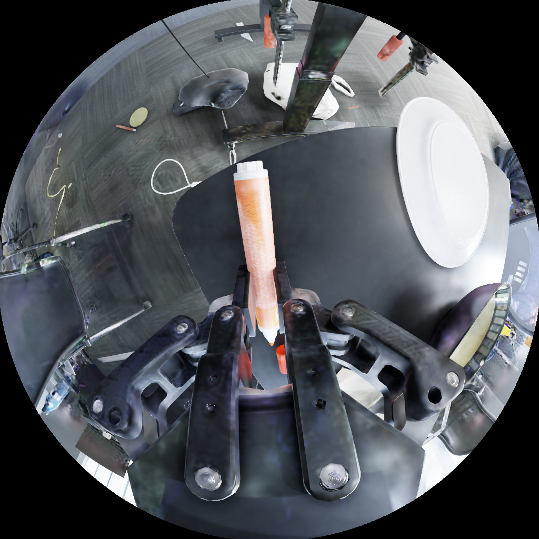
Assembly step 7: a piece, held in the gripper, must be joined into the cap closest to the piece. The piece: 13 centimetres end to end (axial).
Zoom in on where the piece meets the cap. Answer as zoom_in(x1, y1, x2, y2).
zoom_in(240, 300, 340, 400)
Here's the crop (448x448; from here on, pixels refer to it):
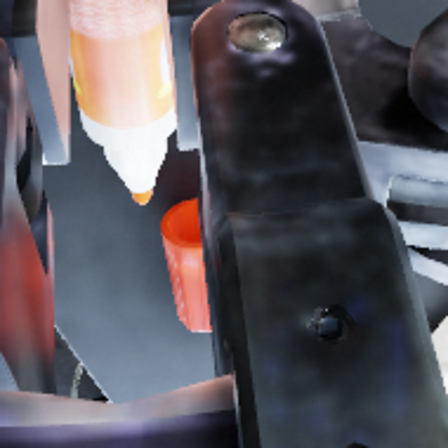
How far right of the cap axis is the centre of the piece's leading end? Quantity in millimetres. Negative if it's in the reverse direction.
-9.7
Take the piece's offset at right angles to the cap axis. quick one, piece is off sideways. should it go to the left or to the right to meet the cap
to the right
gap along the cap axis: 9.5 mm
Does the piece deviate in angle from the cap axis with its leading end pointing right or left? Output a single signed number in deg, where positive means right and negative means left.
0
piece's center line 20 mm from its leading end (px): (133, 134)
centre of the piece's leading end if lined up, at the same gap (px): (194, 185)
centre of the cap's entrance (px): (198, 222)
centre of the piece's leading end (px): (143, 203)
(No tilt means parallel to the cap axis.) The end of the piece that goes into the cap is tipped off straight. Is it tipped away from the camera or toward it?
away
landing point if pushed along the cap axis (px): (148, 239)
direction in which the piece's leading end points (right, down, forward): [0.09, 0.85, 0.53]
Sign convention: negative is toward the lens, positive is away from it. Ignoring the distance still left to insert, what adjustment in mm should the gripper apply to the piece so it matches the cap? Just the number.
3.5
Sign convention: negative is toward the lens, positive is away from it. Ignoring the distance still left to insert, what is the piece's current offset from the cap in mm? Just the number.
-3.5
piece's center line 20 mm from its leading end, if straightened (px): (131, 115)
